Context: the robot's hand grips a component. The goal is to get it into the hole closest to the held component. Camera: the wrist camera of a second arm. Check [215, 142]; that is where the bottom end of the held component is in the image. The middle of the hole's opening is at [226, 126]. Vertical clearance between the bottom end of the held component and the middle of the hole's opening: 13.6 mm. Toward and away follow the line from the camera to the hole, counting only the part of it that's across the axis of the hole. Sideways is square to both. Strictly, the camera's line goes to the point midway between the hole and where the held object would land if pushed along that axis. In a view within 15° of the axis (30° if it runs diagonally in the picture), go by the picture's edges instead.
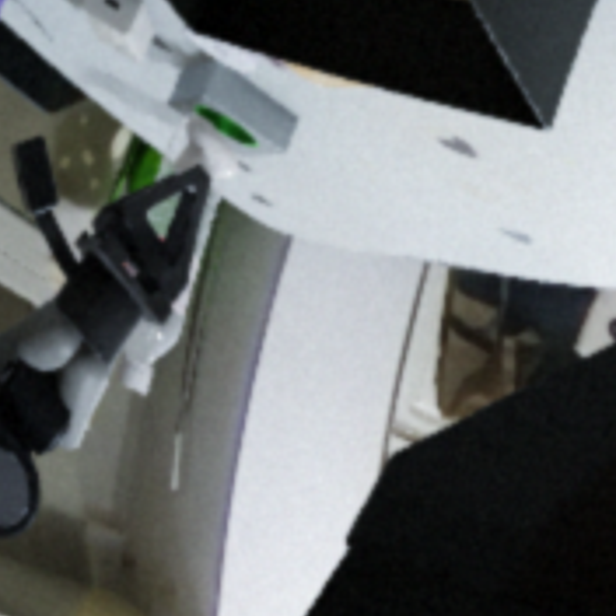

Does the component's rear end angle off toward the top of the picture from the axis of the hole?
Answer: yes
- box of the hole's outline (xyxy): [197, 107, 254, 145]
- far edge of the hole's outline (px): [223, 133]
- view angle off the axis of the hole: 78 degrees
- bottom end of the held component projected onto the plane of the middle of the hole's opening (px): [222, 124]
